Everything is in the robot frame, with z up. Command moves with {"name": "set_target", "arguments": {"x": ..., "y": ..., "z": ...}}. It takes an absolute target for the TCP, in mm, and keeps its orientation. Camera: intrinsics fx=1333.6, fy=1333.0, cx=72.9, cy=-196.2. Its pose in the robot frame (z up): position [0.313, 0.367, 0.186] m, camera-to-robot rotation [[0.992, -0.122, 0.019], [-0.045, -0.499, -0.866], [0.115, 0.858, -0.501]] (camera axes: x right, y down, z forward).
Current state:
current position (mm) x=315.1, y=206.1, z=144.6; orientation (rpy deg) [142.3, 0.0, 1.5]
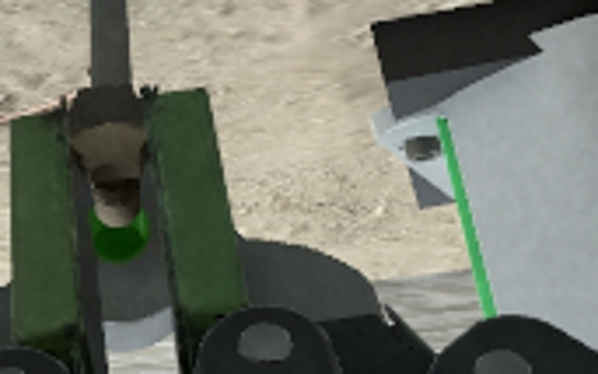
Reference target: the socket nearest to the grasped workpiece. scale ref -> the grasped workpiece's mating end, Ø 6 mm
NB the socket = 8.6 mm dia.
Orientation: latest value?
[142.3, 0.0, 1.5]

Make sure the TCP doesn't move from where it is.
{"name": "set_target", "arguments": {"x": 315.1, "y": 206.1, "z": 144.6}}

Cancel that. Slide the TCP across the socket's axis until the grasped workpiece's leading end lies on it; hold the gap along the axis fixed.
{"name": "set_target", "arguments": {"x": 314.9, "y": 206.1, "z": 142.3}}
